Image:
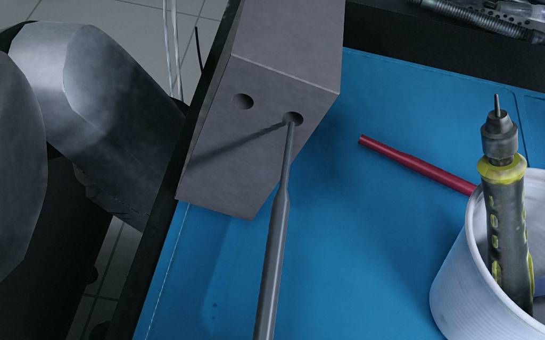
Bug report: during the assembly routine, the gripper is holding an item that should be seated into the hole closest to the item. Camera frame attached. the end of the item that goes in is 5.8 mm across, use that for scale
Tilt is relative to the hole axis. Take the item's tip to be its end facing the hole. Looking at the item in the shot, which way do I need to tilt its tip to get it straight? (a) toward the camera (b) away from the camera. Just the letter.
b
